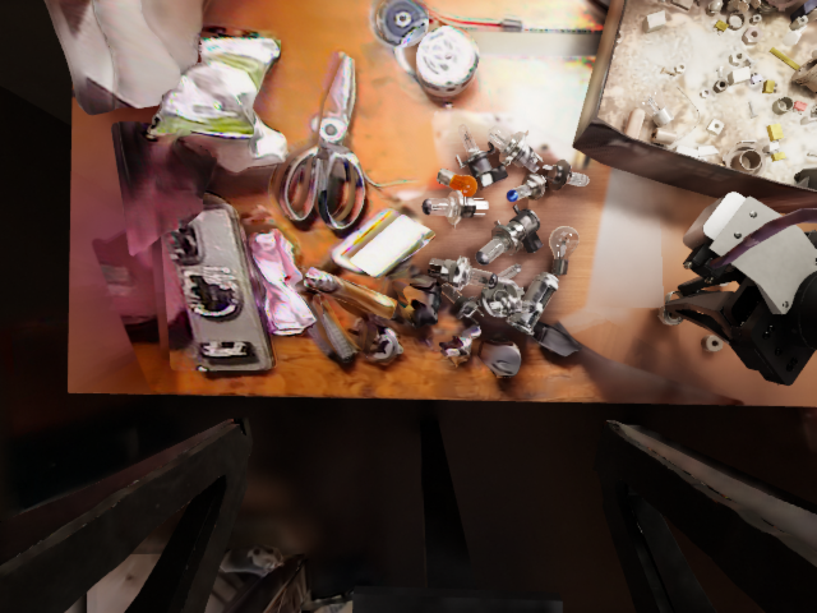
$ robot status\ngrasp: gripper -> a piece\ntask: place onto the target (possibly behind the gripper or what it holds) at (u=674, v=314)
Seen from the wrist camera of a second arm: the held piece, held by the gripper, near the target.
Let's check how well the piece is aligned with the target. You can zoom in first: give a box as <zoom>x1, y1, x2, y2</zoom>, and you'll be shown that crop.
<zoom>620, 250, 750, 380</zoom>
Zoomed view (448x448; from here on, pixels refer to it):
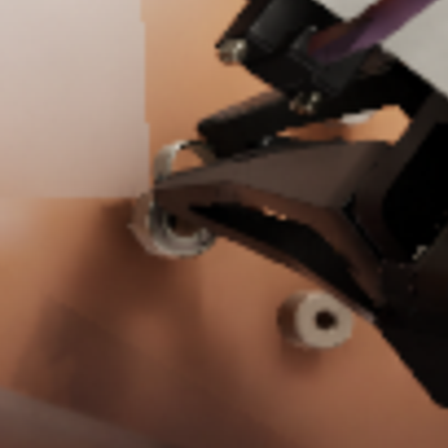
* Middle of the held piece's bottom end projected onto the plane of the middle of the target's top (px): x=173, y=173

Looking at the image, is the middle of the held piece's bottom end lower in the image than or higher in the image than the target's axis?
Higher

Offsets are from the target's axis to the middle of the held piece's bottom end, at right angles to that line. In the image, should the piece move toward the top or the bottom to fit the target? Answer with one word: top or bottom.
bottom
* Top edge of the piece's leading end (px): x=175, y=142
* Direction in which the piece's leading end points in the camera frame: [0.00, 0.12, 0.99]
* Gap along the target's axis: 0.0030 m
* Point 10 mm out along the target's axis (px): x=210, y=220

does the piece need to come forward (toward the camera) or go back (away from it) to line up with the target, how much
back, 2.2 mm
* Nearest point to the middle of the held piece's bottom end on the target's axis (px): x=192, y=220
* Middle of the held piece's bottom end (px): x=180, y=172
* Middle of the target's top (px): x=185, y=221

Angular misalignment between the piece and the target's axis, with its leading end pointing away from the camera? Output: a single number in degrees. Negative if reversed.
-1
